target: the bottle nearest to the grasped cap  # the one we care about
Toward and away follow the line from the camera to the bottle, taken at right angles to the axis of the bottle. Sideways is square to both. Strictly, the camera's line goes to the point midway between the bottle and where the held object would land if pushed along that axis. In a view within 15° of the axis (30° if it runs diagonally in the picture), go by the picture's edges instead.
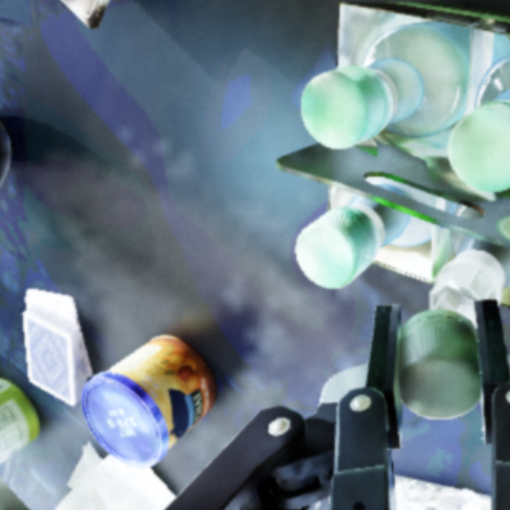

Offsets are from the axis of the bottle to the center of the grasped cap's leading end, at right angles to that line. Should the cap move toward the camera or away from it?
toward

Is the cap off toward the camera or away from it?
away

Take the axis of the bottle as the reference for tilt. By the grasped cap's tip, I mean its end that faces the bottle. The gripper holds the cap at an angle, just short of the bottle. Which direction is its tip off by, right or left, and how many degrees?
Left, 22 degrees

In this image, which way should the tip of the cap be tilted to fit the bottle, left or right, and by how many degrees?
Right, 22 degrees
